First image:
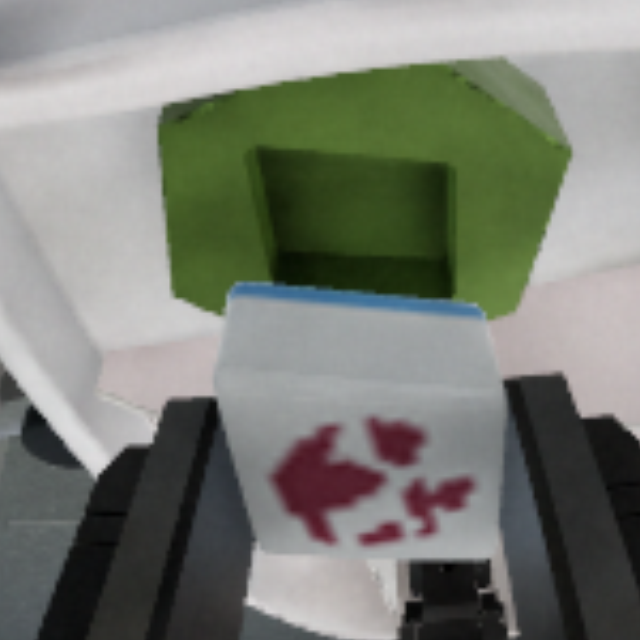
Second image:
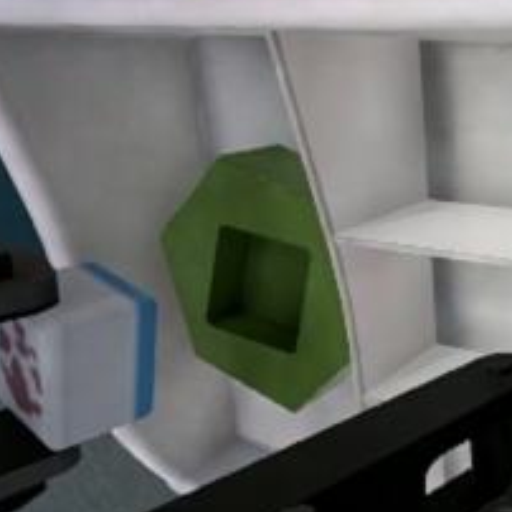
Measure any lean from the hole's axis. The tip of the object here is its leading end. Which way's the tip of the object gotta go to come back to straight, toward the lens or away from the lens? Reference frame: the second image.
Away
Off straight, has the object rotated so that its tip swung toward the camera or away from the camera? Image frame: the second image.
Toward the camera
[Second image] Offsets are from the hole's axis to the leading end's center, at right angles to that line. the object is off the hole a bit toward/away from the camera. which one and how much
away, 2.8 mm
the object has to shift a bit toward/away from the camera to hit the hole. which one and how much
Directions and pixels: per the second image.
toward, 2.8 mm
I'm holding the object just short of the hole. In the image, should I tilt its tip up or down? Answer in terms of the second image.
Up
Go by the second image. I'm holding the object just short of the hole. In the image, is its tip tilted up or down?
Down
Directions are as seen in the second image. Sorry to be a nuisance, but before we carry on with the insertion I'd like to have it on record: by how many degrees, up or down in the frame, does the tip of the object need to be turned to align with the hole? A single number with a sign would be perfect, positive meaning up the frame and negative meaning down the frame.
+7°
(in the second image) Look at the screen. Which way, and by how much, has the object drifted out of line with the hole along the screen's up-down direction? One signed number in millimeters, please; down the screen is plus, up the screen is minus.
-1.6 mm
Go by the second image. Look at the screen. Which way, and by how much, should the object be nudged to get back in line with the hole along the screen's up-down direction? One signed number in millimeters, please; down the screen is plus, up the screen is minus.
+1.6 mm
